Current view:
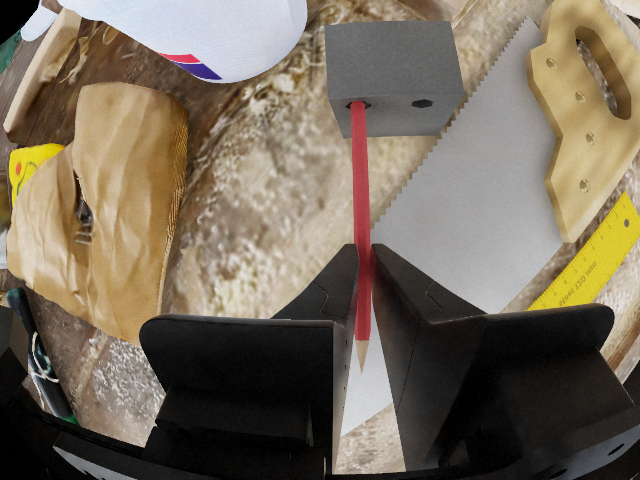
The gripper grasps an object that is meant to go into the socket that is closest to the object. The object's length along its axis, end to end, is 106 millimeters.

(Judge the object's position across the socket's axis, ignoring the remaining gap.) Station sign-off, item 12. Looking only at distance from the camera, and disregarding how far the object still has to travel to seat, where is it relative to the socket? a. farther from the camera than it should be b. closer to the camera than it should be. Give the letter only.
b

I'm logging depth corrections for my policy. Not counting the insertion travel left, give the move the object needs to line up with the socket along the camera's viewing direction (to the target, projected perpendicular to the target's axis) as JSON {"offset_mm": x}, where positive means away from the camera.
{"offset_mm": 3}

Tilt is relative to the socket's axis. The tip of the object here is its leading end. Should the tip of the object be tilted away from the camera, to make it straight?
No
